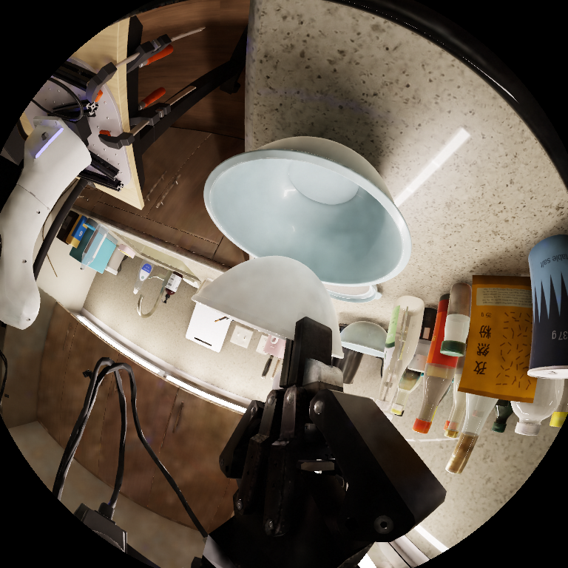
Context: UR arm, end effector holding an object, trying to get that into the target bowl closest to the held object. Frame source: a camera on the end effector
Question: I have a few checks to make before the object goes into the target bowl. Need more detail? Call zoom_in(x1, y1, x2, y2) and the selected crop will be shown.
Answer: zoom_in(150, 0, 480, 330)
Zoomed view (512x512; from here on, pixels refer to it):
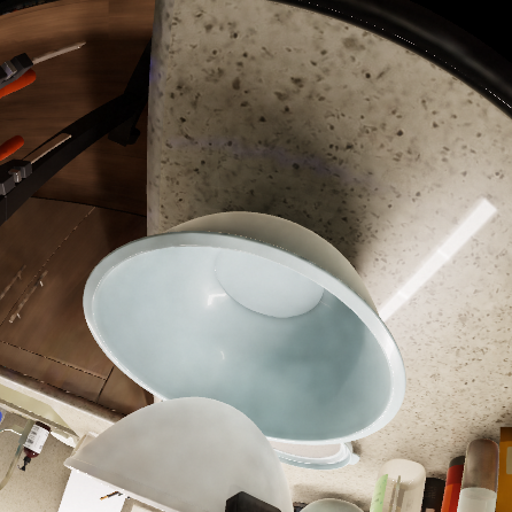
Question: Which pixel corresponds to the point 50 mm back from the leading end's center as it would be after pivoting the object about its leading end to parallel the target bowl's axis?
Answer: [187, 495]
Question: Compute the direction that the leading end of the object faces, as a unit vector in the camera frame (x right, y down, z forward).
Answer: [0.35, -0.90, 0.26]
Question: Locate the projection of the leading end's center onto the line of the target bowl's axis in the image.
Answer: [220, 405]
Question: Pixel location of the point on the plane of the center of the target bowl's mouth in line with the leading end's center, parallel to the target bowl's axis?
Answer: [232, 378]
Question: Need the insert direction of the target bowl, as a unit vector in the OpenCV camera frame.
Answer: [0.34, -0.90, 0.27]
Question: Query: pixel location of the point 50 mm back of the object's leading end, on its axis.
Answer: [186, 495]
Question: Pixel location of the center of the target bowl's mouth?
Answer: [234, 370]
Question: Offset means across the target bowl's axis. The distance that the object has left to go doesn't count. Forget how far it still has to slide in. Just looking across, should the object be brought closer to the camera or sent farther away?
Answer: closer
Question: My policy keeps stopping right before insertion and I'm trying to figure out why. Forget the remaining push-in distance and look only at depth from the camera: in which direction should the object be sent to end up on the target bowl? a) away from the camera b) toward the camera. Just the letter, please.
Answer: b
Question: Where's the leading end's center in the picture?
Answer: [219, 411]
